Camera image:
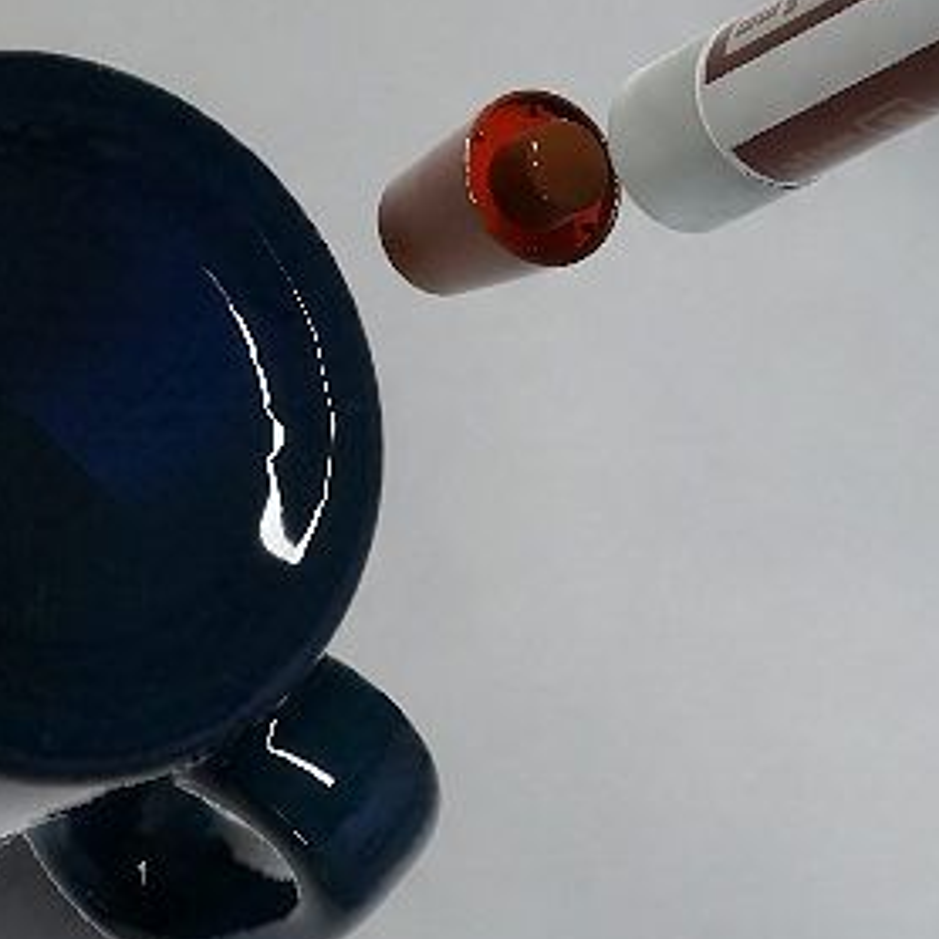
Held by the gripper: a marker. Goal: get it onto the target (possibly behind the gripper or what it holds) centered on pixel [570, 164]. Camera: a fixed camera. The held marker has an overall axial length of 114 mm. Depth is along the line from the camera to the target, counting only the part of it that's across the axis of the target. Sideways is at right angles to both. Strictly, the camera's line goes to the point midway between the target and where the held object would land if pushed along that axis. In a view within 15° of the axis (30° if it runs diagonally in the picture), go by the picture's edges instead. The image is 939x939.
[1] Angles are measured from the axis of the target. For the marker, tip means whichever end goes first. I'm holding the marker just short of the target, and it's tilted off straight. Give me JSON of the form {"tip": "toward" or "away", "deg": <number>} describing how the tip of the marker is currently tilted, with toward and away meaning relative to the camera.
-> {"tip": "toward", "deg": 3}
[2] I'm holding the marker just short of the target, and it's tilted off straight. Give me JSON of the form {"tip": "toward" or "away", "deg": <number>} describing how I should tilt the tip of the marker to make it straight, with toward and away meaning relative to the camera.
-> {"tip": "away", "deg": 3}
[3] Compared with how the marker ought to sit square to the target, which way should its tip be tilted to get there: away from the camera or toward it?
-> Away from the camera
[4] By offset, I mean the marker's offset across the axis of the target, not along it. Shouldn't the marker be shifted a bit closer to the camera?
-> Yes
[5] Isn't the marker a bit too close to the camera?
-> No
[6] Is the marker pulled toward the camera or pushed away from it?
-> pushed
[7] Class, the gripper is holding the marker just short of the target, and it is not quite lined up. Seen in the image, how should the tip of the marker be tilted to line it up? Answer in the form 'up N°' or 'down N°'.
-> up 2°
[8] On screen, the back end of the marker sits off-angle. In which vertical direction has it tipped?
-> Up
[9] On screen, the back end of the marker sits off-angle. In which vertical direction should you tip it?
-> Down
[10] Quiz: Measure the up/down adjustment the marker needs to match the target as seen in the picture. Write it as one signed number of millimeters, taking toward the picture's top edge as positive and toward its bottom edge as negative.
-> +3.5 mm
